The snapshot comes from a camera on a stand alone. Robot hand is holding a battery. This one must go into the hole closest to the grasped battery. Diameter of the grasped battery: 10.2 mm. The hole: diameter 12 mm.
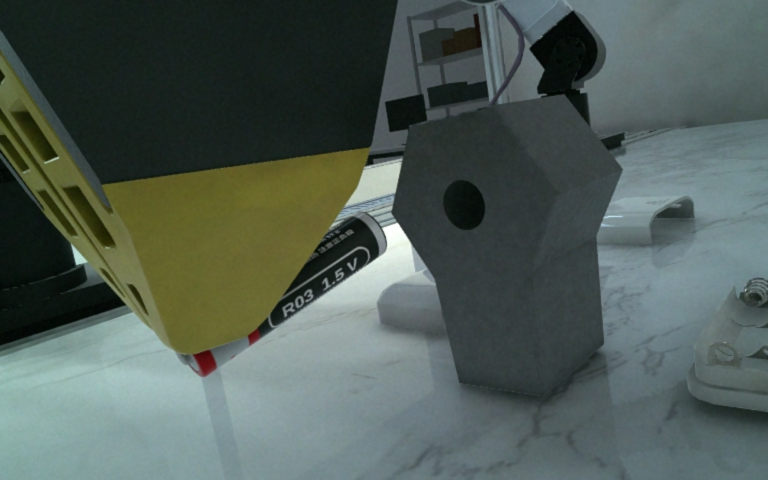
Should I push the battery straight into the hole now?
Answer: No. Swing the battery's tail end 13 degrees toward the top of the picture and 12 degrees to the near side, pivoting on its leading end. Shift the battery 1 mm toward the bottom of the picture and 3 mm to the near side. Then slide it straight in.
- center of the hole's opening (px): (463, 205)
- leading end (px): (371, 231)
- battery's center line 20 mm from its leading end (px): (295, 281)
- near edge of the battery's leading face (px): (385, 228)
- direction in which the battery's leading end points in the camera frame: [0.71, -0.48, 0.52]
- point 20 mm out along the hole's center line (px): (408, 224)
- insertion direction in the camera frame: [0.68, -0.24, 0.70]
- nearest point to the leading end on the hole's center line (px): (383, 232)
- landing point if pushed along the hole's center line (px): (452, 204)
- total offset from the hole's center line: 3 mm
